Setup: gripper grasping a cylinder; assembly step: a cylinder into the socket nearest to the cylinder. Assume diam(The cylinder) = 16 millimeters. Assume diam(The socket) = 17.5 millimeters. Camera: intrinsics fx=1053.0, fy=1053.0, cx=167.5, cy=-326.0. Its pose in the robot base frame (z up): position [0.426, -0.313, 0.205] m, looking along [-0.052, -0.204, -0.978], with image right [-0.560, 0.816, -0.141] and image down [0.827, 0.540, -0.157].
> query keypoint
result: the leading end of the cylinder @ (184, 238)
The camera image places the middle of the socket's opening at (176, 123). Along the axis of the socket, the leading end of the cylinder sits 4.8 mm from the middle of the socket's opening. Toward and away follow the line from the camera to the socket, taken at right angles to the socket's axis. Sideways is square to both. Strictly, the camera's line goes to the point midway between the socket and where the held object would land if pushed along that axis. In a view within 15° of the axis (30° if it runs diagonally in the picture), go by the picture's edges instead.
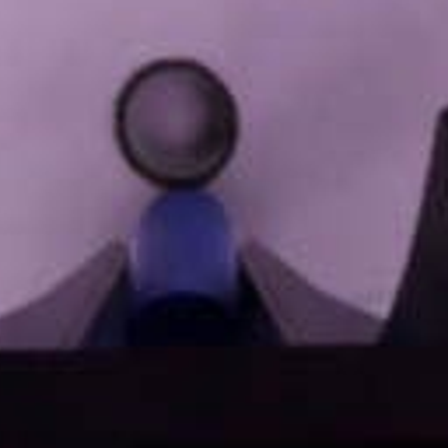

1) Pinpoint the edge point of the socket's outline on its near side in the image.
(196, 74)
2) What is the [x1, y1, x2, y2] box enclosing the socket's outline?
[125, 70, 226, 178]
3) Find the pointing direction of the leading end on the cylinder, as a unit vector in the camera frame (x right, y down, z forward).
[0.01, 0.21, 0.98]
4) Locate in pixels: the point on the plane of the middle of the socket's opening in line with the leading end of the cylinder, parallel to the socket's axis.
(188, 228)
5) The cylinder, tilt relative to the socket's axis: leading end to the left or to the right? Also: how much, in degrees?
5° left
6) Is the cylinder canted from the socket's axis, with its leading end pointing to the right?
No
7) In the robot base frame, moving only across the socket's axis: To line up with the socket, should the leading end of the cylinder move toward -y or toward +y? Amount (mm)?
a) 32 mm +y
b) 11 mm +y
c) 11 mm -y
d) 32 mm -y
c
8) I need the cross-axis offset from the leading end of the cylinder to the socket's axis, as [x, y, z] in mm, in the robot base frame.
[-12.6, -11.1, 0.0]
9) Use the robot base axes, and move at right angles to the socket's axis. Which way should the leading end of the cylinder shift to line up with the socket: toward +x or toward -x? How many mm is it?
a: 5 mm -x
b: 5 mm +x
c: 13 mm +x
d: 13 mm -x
d
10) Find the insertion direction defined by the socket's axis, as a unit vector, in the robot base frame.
[0.00, 0.00, -1.00]
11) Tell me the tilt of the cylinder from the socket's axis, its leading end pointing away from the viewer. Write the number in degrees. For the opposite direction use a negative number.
+6
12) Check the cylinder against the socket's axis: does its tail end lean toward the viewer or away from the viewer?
Toward
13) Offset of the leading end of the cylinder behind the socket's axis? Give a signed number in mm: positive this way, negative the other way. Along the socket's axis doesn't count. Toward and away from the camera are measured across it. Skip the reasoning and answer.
+14
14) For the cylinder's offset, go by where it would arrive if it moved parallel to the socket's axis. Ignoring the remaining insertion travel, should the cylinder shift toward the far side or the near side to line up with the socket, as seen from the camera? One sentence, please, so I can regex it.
It should shift toward the near side.
